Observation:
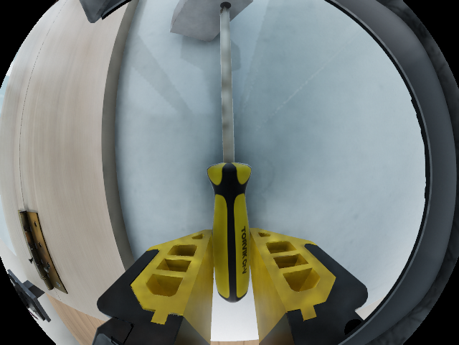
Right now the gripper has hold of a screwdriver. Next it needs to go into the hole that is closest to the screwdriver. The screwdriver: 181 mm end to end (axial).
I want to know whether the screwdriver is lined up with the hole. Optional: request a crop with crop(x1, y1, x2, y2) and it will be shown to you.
crop(160, 0, 260, 100)
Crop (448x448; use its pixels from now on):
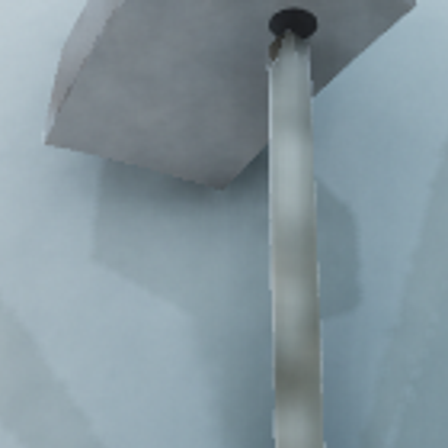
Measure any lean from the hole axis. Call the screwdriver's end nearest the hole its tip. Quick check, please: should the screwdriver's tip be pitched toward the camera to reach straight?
No
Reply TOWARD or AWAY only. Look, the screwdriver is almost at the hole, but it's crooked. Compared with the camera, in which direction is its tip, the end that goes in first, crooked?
TOWARD
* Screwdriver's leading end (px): [288, 33]
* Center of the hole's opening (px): [293, 24]
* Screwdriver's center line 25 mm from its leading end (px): [291, 168]
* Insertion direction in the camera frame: [-0.03, -1.00, -0.05]
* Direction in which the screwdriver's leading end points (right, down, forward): [-0.03, -0.99, -0.16]
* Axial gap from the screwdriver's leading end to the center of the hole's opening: 2.0 mm
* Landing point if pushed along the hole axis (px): [288, 25]
